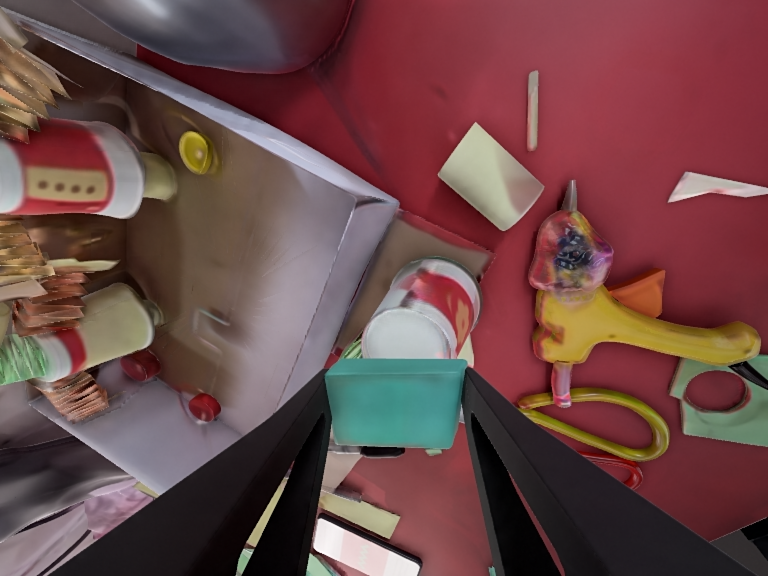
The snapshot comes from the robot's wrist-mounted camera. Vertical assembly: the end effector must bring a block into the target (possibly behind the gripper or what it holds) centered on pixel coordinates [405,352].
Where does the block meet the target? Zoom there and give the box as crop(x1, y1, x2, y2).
crop(260, 216, 620, 576)
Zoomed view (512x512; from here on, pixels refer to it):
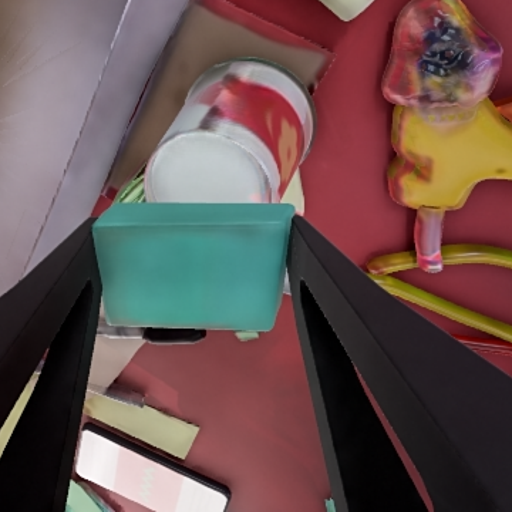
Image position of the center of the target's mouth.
(207, 194)
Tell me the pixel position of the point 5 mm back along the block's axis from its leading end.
(201, 273)
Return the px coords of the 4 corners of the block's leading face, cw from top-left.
(107, 200), (296, 201), (280, 305), (122, 302)
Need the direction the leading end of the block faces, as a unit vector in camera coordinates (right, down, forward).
[0.04, -0.49, 0.87]
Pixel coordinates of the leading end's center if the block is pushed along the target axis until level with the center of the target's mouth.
(229, 171)
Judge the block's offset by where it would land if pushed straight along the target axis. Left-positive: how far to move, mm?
5.0 mm
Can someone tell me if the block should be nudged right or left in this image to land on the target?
It should be nudged left.
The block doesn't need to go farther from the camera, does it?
Yes, it does.
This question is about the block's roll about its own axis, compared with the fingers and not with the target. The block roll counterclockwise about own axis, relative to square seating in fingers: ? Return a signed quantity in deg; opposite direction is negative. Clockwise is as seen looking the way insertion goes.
-0.9
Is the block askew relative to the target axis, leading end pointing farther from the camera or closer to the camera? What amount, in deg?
Closer, 4.8°
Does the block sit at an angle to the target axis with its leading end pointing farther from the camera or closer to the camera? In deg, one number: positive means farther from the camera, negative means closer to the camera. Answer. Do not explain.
-4.8
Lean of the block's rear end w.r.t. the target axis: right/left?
Right
